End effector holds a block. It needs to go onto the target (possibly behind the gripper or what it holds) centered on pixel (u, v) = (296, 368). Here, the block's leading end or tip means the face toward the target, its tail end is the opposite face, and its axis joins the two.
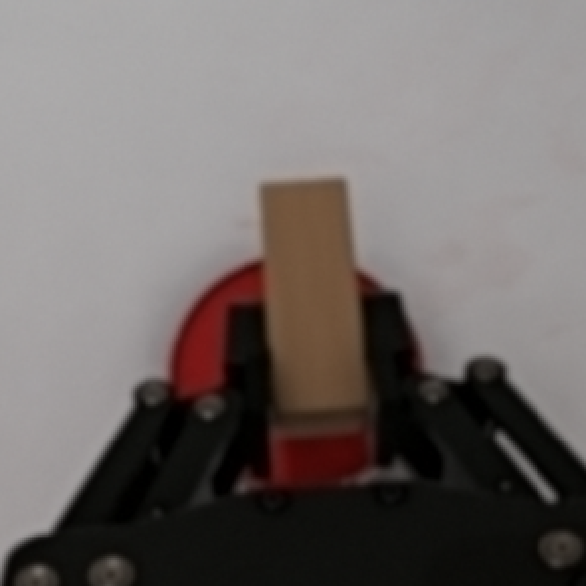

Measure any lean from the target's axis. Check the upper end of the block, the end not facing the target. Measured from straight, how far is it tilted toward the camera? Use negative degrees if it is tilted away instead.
3°
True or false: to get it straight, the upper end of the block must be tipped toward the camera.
False
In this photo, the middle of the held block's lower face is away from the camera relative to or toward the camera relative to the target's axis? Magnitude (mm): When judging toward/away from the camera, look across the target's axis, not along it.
Toward, 2.9 mm
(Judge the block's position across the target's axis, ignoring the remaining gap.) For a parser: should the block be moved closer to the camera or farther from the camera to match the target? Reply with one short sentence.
It should be moved farther from the camera.
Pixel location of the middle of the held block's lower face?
x=310, y=331
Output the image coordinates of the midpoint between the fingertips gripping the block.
x=312, y=317
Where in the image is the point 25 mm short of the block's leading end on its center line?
x=312, y=297
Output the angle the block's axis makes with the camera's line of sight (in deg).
15°
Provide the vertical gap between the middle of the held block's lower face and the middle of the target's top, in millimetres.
39.7 mm
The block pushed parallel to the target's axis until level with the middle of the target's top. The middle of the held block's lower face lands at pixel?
x=309, y=379
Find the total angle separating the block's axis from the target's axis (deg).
3°
